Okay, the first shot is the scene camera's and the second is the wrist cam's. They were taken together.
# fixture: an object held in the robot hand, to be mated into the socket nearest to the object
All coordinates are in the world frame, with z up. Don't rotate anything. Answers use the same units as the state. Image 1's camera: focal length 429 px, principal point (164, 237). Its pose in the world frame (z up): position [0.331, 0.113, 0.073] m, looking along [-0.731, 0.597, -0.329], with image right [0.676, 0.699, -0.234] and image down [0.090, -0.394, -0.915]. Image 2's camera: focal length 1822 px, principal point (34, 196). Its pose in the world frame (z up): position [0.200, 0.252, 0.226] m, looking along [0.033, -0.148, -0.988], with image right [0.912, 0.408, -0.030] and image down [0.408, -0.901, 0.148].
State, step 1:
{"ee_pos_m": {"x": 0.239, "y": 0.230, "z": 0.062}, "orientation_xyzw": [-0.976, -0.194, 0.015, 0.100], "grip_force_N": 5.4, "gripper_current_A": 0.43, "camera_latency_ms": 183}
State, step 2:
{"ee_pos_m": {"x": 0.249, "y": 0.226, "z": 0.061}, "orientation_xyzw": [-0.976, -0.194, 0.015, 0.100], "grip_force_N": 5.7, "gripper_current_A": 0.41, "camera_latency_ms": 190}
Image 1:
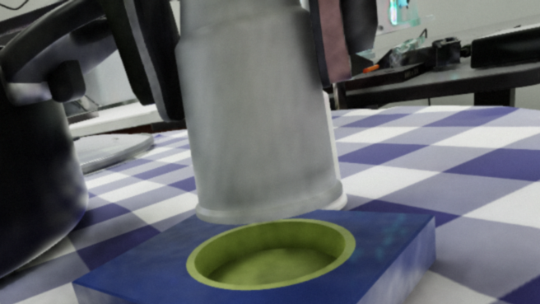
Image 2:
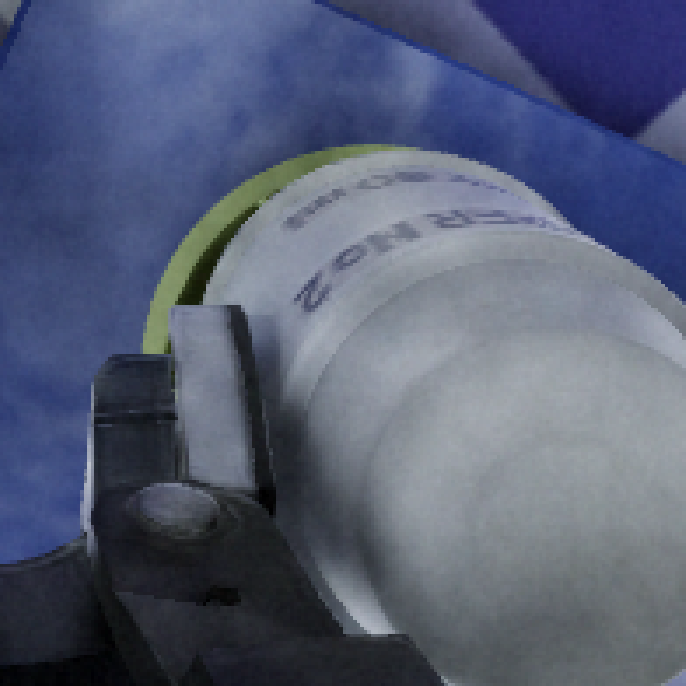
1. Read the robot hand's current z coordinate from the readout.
0.061
